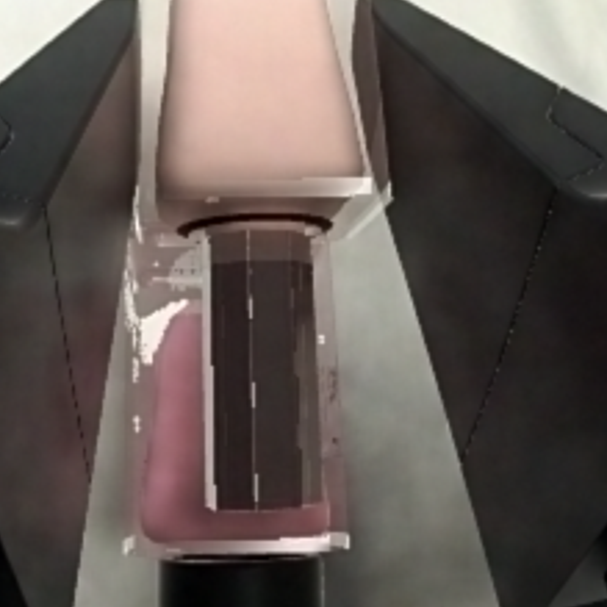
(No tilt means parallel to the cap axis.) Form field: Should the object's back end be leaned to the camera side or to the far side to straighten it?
The back end should be leaned 7° to the far side.
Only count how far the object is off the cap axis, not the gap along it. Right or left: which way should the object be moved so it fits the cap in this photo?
left
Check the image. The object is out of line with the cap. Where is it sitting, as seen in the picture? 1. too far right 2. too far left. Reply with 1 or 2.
1
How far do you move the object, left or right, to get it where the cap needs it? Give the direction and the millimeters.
2.7 mm left
